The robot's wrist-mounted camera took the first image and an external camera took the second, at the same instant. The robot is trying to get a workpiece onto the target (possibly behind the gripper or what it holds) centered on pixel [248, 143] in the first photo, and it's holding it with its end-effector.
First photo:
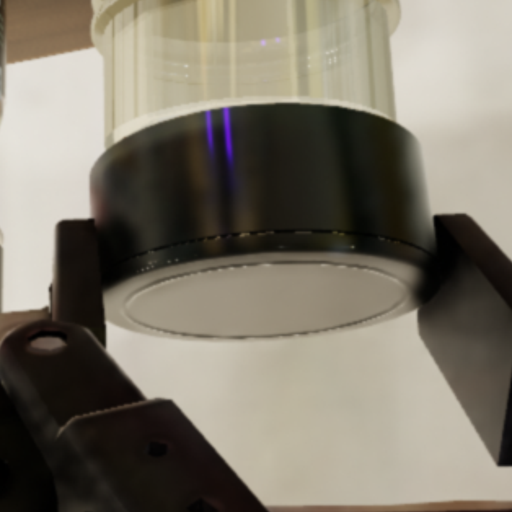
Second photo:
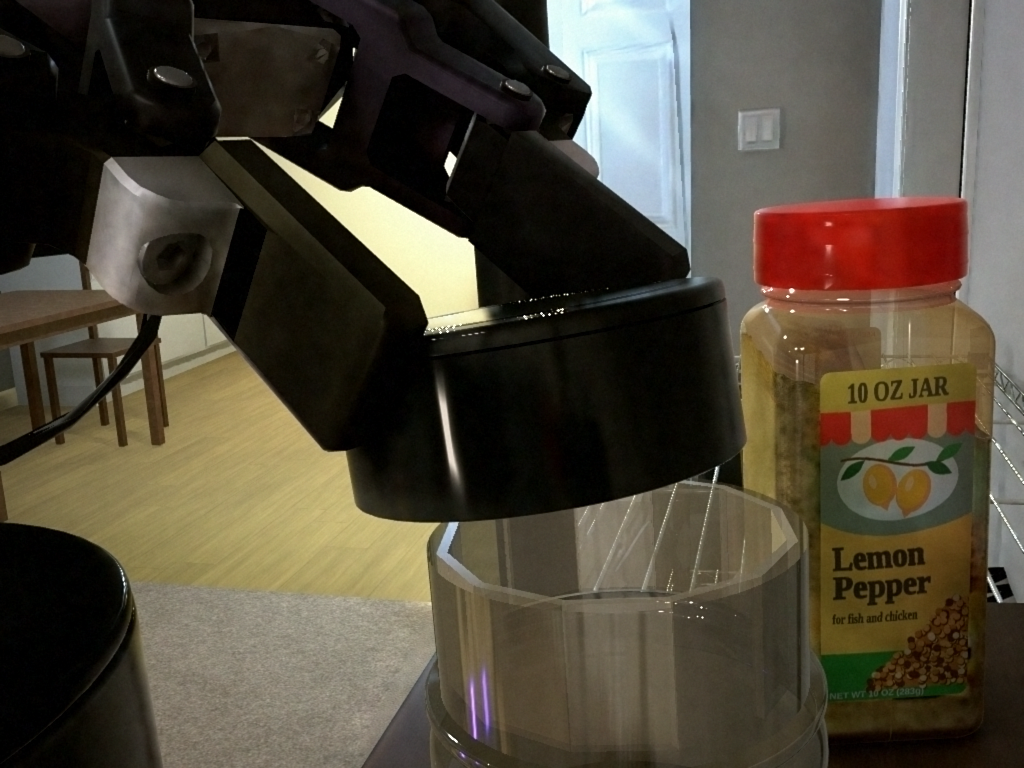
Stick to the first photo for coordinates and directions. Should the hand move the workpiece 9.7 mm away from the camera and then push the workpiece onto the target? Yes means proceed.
No. Swing the workpiece's back end 7° away from the camera, pivoting on its leading end. Then make that move, and push it straight on.
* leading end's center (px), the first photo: (252, 174)
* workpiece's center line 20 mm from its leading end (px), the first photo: (262, 291)
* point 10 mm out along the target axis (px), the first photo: (251, 199)
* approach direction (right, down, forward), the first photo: [-0.01, -0.97, 0.24]
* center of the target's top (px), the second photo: (613, 530)
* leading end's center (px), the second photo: (549, 465)
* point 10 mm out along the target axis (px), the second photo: (609, 459)
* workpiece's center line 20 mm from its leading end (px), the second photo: (525, 323)
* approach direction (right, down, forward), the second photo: [0.07, 0.98, 0.21]
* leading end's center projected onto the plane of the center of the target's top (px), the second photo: (552, 520)
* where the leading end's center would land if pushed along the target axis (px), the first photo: (250, 127)
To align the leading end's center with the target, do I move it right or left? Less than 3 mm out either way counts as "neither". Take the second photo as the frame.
right
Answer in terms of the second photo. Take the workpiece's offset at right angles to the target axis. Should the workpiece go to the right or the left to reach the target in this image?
The right
